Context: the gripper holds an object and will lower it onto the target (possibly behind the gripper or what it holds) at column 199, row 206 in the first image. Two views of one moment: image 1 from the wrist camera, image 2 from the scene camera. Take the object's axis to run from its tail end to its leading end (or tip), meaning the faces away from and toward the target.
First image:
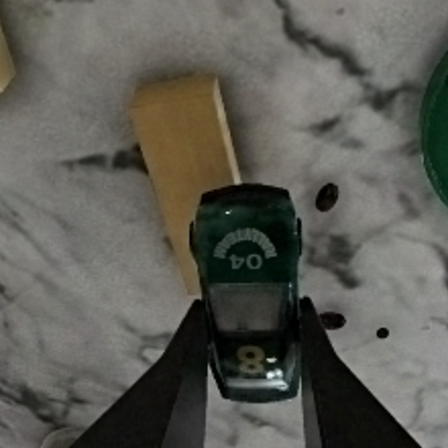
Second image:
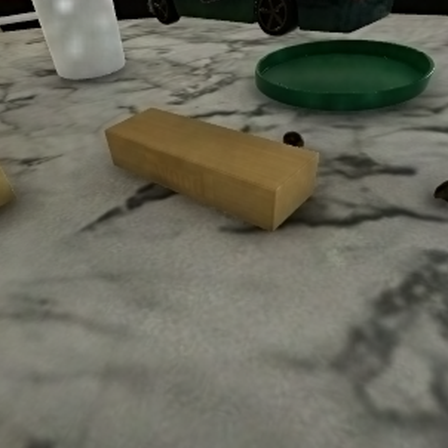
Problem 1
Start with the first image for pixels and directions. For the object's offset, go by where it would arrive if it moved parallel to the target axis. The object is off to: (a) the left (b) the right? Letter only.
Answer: b
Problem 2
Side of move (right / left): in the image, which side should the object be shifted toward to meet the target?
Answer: Left
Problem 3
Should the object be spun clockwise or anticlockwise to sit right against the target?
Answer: anticlockwise
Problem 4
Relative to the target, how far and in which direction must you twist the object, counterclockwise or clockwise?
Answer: Twist it 6.4° counterclockwise.
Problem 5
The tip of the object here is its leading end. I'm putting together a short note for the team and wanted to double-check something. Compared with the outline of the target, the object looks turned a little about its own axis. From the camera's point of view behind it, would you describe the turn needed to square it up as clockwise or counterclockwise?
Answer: Counterclockwise
